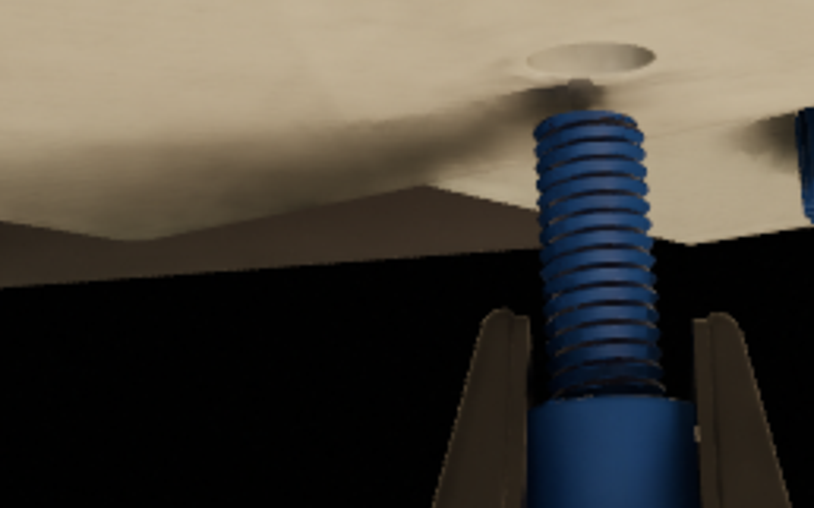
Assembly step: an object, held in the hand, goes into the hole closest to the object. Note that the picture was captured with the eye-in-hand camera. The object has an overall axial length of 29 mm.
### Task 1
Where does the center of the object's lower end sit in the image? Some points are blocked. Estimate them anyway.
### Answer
[588, 129]
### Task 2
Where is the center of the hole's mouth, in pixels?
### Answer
[590, 61]
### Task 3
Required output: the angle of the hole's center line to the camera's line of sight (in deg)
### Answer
74
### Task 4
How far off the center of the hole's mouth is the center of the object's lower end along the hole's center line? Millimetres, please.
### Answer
3.2 mm
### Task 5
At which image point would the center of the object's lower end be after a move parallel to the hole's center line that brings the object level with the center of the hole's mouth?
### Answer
[586, 88]
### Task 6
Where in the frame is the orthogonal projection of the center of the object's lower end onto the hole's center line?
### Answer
[592, 105]
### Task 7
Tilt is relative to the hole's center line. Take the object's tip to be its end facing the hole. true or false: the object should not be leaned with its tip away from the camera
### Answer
true
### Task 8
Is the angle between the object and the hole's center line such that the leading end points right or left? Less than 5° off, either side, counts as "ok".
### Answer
ok
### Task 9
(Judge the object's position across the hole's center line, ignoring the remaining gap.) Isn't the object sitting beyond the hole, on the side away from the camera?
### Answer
Yes
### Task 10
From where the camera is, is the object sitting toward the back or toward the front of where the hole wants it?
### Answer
back
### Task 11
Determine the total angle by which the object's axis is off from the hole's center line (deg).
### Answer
7
